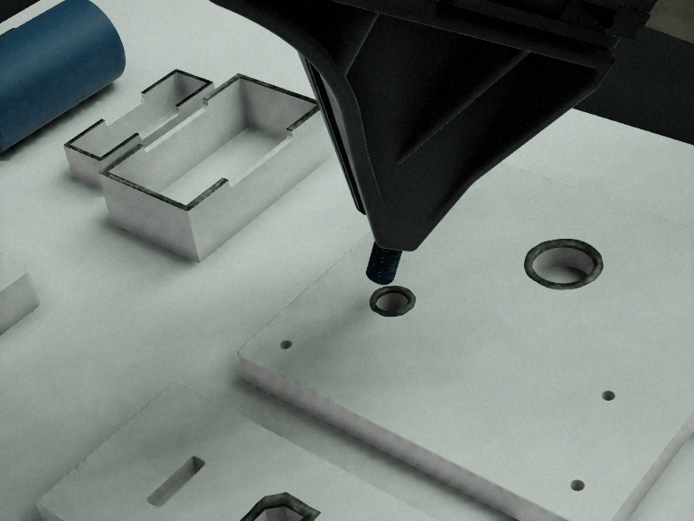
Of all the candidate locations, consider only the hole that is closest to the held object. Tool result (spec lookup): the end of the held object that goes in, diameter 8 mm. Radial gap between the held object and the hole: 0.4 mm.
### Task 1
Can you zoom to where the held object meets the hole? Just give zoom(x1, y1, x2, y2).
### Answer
zoom(340, 230, 440, 330)
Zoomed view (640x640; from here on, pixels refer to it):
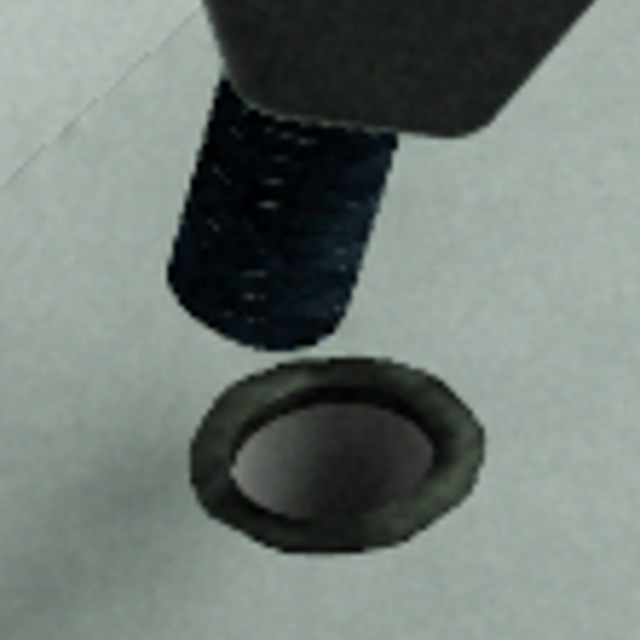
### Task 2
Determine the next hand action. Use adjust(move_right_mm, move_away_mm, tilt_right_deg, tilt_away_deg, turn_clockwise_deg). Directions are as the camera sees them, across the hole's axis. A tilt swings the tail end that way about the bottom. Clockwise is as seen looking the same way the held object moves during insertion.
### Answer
adjust(2.4, -2.2, -17, 3, 0)
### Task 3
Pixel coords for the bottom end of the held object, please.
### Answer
(256, 294)
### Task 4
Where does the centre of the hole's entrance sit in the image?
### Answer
(331, 451)
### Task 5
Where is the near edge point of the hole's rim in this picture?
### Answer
(340, 519)
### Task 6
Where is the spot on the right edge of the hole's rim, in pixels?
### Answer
(434, 439)
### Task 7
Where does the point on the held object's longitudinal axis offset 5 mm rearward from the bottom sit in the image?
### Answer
(280, 208)
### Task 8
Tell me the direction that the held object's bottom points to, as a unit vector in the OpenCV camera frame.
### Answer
[-0.19, 0.74, 0.65]
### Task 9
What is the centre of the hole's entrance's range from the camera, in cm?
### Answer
35.6 cm
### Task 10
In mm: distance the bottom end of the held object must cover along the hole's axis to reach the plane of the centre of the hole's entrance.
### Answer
7.6 mm
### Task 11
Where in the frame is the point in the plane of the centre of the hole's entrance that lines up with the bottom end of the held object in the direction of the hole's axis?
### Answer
(272, 426)
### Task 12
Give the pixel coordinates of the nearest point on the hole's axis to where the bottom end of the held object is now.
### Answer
(316, 319)
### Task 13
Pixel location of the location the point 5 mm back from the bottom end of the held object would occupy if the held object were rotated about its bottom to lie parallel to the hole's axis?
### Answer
(245, 205)
